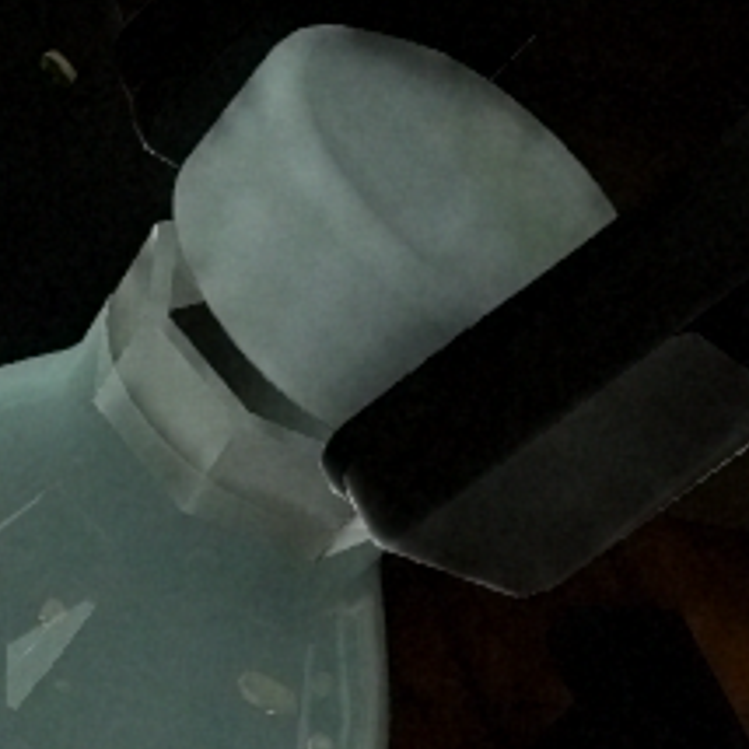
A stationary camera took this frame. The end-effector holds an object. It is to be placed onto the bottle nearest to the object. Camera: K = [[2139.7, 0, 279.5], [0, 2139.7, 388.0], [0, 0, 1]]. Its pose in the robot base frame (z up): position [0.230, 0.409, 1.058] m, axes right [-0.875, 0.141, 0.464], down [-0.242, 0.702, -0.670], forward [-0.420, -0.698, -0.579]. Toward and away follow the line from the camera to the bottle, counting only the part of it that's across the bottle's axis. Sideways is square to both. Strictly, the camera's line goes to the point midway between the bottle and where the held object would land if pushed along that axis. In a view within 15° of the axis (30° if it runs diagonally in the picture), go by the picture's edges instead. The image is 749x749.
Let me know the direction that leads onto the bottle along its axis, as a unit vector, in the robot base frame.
[0.00, 0.00, -1.00]

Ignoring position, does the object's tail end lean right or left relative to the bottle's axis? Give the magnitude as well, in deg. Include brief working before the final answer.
Bottom at (364, 305)
10 mm back along its center line: (457, 199)
If it were straight, that would be at (442, 193)
The difference has a component of 15.4 px right
At about 16.12 px/mm, that's 15.4 / 16.12 = 1.0 mm
Its tail end leans asin(1.0 / 10) = 6° that way, so its bottom points left
Answer: right, 6°

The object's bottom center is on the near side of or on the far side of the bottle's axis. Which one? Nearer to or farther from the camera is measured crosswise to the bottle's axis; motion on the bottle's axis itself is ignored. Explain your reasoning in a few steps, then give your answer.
Bottom at (364, 305), bottle at (311, 332)
Gap along the axis ≈ 3.4 mm
Pushed straight on, it lands at (338, 341)
Its miss has a component of 7.8 px to the far side
Scale that way ≈ 8.46 px/mm
Offset = 7.8 / 8.46 = 0.9 mm
Answer: far side

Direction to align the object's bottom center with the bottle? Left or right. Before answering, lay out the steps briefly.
Bottom at (364, 305), bottle at (311, 332)
Gap along the axis ≈ 3.4 mm
Pushed straight on, it lands at (338, 341)
Its miss has a component of 27.5 px right
Scale that way ≈ 15.29 px/mm
Offset = 27.5 / 15.29 = 1.8 mm
Answer: left

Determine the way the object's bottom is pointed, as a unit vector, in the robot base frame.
[0.11, -0.01, -0.99]

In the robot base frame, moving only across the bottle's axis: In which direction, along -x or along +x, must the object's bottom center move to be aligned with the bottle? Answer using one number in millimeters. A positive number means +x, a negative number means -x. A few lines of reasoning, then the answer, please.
Move right ≈ -1.8 mm, along [-0.85, 0.52, 0.00]
Move to the far side ≈ -0.9 mm, along [-0.52, -0.85, 0.00]
x: -1.8 × -0.85 + -0.9 × -0.52 = 2.0 mm
Answer: 2.0

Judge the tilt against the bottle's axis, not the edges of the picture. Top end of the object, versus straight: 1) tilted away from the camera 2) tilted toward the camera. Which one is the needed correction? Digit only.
2

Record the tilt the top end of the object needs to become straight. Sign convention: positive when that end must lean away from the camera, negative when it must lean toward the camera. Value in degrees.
-3°

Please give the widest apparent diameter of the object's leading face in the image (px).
459 px

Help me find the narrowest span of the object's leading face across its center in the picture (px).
225 px

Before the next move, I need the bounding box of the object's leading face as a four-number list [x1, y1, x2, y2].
[170, 139, 544, 486]

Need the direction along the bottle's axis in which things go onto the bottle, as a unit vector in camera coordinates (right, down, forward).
[-0.46, 0.67, 0.58]

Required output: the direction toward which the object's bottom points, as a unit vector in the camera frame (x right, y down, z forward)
[-0.56, 0.63, 0.54]

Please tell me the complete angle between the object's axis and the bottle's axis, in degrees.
6°
